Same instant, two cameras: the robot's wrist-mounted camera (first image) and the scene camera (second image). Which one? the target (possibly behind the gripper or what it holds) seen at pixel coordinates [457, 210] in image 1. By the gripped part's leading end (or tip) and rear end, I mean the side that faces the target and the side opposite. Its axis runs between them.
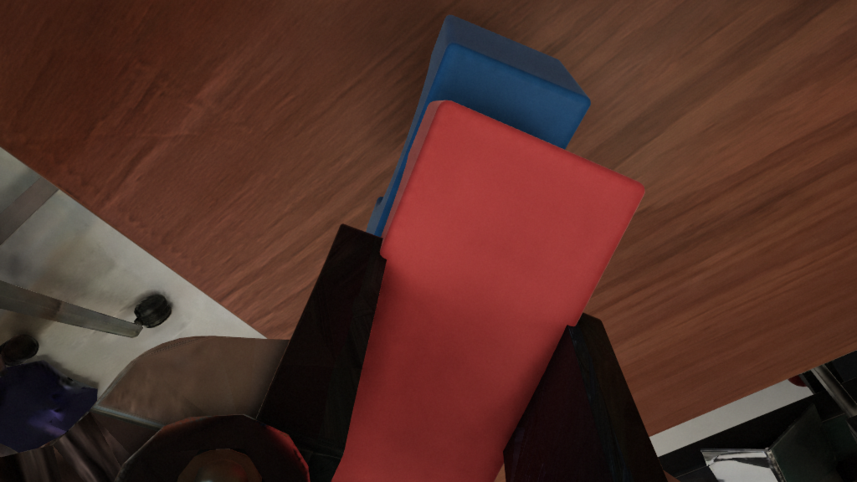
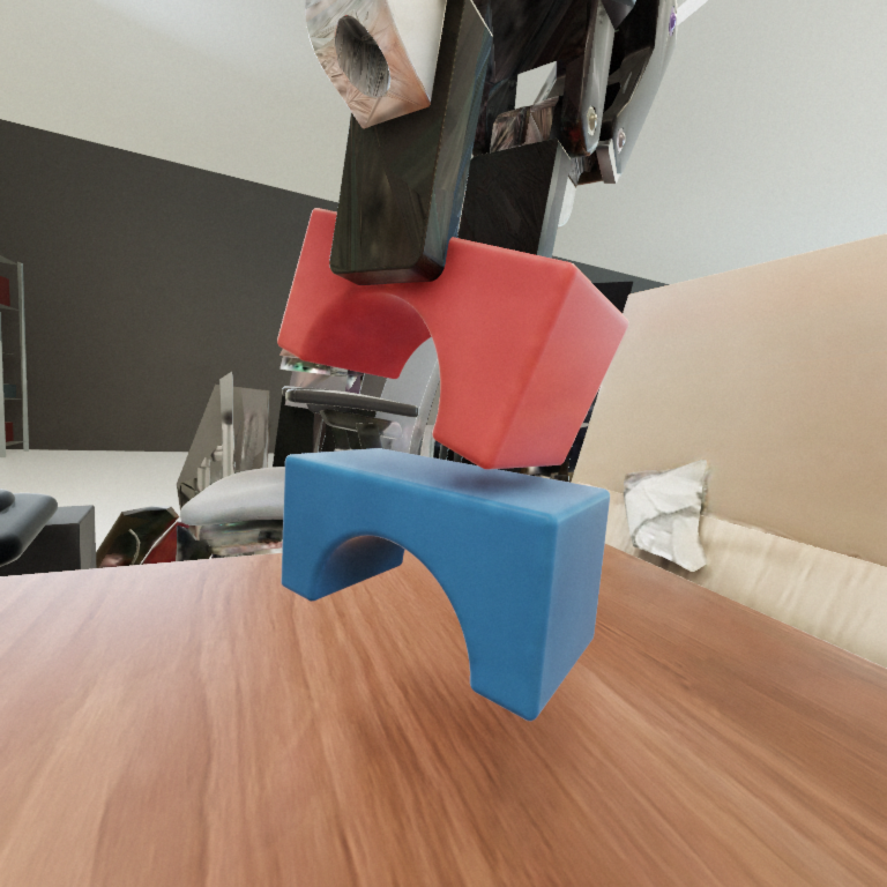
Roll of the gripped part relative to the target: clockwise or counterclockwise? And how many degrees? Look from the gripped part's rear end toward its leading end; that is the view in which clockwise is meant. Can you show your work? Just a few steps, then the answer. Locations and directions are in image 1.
Across its leading end, its midline runs from (369,250) to (508,302)
Matched to the target, that would run from (368,252) to (509,300)
So it's rolled about 2° clockwise
Answer: 2° clockwise
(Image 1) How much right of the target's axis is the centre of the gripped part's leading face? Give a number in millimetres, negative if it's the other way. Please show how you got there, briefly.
Leading end at (440,276), target at (457,210)
Gap along the axis ≈ 12.8 mm
Pushed straight on, it lands at (440,240)
Its miss has a component of 18.2 px left
Scale that way ≈ 4.73 px/mm
Offset = 18.2 / 4.73 = 3.8 mm
Answer: -3.8
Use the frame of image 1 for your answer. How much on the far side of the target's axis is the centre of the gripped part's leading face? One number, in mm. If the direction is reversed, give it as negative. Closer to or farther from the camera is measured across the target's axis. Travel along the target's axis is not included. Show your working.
Image 1: leading end at (440,276), target at (457,210)
Image 2: leading end at (410,402), target at (436,470)
Let g be the gap along the axis, d the offset away from image 1's camera, and s the offset to the right in image 1
s ≈ -3.8 mm
In image 1 it looks 12.7 mm out along the axis: 0.5 g + 0.86 d + 0.03 s = 12.7
In image 2 it looks 13.5 mm out along the axis: 0.99 g + 0.04 d - 0.17 s = 13.5
Solving: g = 12.7 mm, d = 7.5 mm
Answer: 7.5
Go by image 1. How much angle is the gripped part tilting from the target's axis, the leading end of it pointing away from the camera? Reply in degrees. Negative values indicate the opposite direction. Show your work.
If it were straight, the gripped part would be seen about 38° from end-on
It's seen about 20° from end-on
Its rear end leans 38 - 20 = 18° towards the camera, so its leading end points away from the camera
Answer: 18
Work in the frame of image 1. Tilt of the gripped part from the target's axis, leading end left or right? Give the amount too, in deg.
5° left
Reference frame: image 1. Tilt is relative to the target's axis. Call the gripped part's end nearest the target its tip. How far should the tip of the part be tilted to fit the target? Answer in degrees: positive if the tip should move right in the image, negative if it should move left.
+5°
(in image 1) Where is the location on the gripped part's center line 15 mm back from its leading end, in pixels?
(447,307)
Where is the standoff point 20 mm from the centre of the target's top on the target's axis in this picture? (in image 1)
(461,267)
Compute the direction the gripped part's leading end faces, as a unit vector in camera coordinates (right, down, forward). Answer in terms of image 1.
[-0.05, -0.27, 0.96]
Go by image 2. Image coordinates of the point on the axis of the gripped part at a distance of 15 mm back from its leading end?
(435,332)
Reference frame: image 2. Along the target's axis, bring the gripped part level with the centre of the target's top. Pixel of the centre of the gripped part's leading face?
(406,463)
